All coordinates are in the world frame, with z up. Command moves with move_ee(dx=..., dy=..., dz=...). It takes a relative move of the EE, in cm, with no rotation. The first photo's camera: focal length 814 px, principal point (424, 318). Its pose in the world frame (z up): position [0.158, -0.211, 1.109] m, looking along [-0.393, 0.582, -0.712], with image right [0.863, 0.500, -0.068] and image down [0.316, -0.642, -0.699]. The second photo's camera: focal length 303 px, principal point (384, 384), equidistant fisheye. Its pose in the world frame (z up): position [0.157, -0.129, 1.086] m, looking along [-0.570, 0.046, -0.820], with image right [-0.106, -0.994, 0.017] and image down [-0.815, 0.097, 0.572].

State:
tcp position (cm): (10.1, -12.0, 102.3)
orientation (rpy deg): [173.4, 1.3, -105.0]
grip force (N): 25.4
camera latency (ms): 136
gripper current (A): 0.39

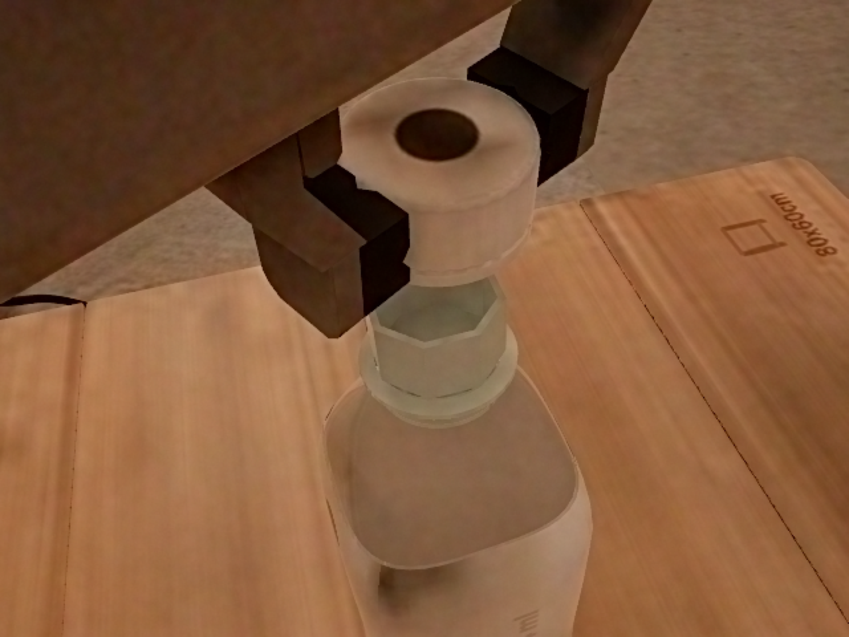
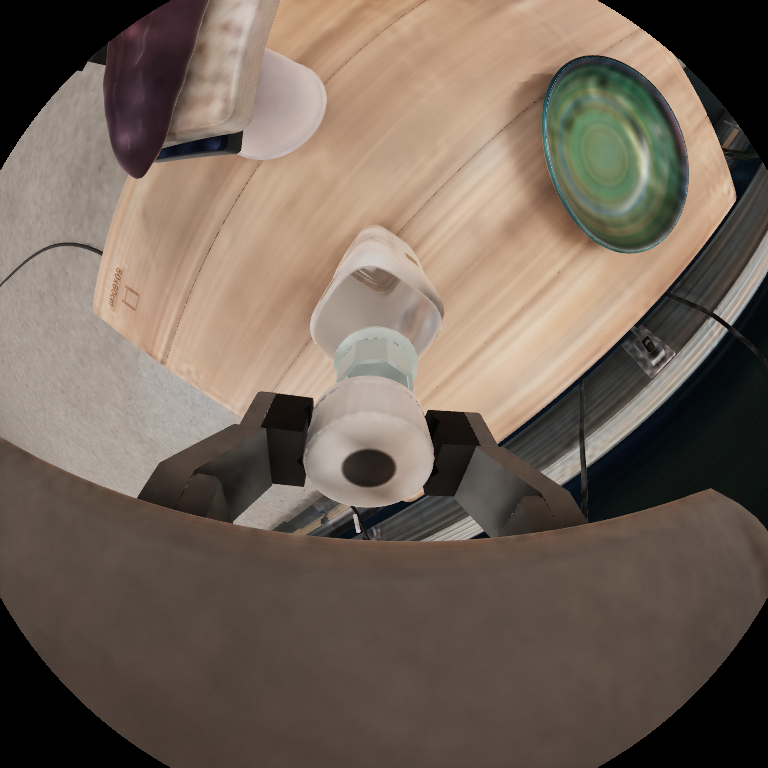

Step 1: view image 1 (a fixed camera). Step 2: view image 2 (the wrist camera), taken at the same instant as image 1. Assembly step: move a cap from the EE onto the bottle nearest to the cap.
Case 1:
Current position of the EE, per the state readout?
(10.1, -12.0, 102.3)
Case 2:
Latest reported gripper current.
0.39 A
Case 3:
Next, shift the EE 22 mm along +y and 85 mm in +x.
move_ee(dx=8.5, dy=2.2, dz=0.0)
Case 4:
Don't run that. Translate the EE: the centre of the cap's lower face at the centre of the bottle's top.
move_ee(dx=-0.1, dy=-0.2, dz=-1.6)
